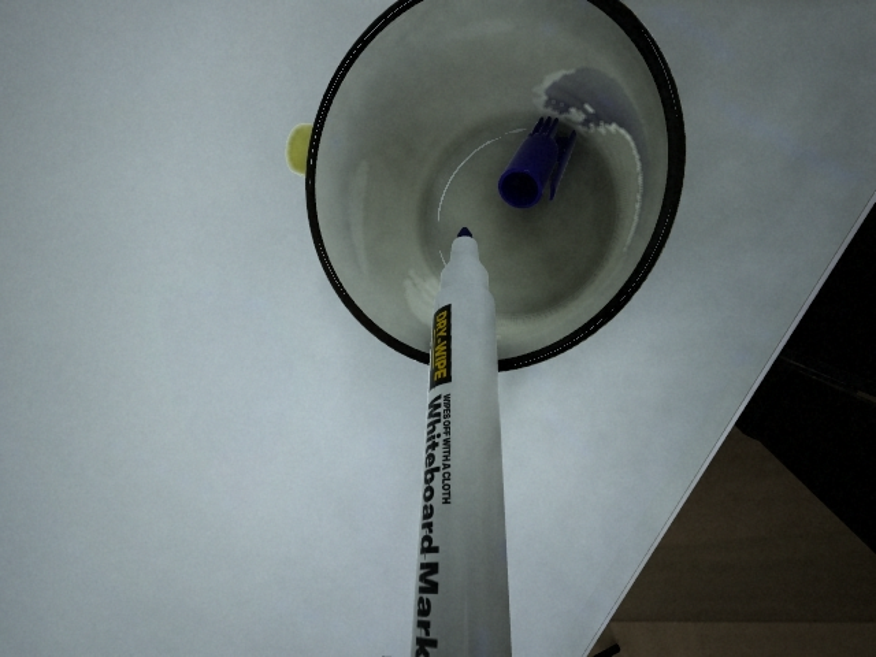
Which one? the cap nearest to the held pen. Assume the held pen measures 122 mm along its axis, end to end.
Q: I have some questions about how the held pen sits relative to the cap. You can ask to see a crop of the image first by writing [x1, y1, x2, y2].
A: [390, 40, 660, 310]
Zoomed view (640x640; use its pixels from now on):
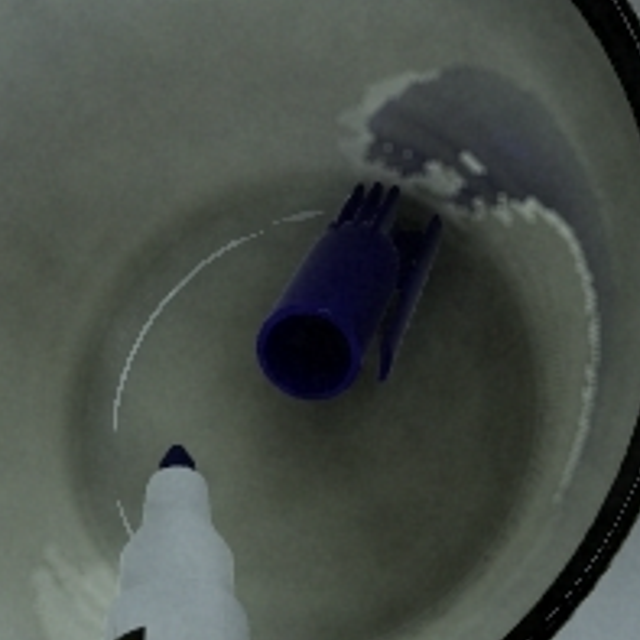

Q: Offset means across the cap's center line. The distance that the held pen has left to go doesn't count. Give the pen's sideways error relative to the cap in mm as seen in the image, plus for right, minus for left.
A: -9.0 mm

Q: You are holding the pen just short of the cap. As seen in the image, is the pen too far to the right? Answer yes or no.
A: No

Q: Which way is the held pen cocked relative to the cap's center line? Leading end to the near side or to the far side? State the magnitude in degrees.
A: Far side, 8 degrees

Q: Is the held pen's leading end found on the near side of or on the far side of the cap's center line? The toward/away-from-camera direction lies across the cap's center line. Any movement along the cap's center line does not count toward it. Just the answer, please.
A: Near side

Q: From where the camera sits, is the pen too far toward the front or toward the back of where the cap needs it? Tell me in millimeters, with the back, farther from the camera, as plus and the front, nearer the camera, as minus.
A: -4.8 mm

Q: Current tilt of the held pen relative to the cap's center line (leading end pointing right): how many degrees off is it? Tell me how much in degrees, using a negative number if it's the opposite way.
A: -20
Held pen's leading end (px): (177, 448)
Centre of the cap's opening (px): (307, 355)
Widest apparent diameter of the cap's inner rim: 90 px
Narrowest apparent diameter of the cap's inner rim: 78 px
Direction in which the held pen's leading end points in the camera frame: [0.05, -0.81, 0.59]
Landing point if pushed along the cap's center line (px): (267, 298)
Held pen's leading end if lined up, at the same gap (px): (226, 508)
